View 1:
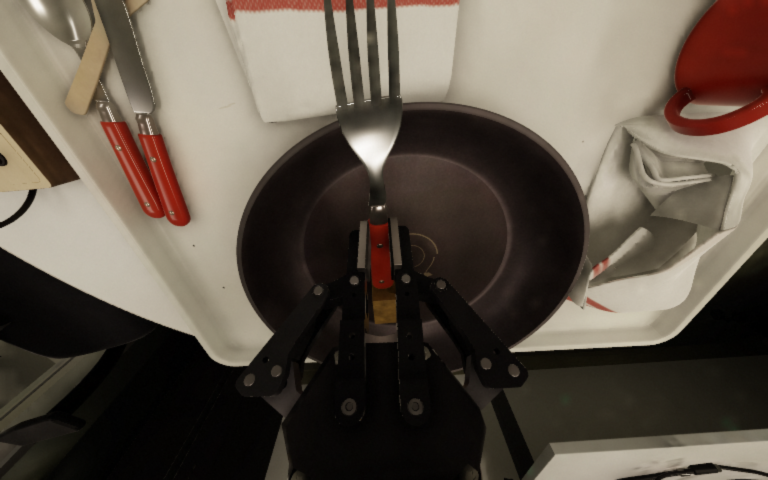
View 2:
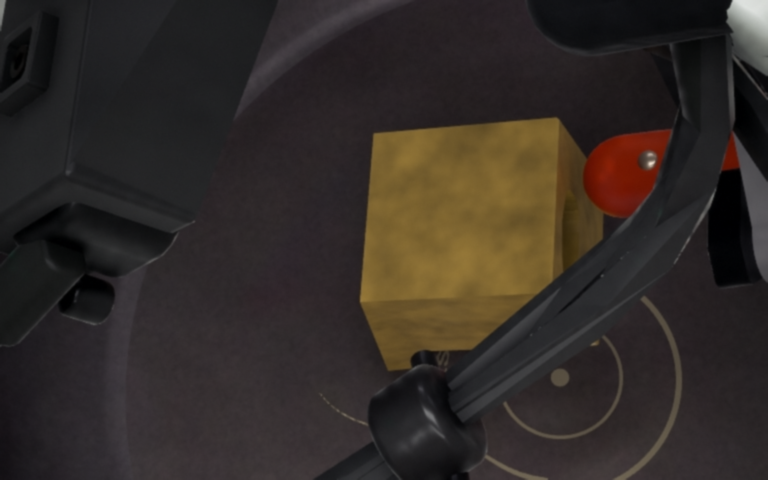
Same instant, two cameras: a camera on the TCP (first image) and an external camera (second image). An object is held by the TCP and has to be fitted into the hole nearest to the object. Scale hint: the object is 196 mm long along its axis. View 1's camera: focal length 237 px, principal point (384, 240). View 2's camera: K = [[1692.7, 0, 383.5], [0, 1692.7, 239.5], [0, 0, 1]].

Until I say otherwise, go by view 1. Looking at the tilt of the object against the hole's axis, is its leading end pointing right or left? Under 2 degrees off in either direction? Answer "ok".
ok
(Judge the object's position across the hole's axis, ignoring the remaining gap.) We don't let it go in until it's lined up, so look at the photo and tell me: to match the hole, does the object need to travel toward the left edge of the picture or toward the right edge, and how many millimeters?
Toward the right edge, 14.3 mm
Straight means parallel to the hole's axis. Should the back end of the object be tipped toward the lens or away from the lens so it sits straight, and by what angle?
Away from the lens, 4.9°
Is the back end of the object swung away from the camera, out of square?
No
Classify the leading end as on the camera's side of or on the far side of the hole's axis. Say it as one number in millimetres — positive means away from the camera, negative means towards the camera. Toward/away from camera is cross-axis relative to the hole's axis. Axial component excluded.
-0.8
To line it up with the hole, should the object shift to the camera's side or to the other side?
the other side
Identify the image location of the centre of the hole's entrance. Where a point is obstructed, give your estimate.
(398, 287)
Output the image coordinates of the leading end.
(383, 286)
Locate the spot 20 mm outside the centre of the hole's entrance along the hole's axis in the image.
(399, 274)
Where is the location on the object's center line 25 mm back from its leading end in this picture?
(382, 272)
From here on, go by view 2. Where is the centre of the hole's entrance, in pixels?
(570, 238)
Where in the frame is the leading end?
(584, 181)
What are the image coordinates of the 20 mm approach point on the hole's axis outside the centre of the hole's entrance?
(656, 233)
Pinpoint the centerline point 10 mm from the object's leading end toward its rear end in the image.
(625, 175)
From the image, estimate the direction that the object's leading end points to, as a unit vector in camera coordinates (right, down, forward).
[-0.89, 0.10, 0.44]
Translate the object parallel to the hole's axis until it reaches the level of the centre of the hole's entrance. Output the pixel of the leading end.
(573, 181)
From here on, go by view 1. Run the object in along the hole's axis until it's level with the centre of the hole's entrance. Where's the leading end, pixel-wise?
(383, 287)
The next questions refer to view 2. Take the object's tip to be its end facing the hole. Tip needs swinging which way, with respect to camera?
Toward the camera.
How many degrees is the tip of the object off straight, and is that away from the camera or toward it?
4.1°, away from the camera
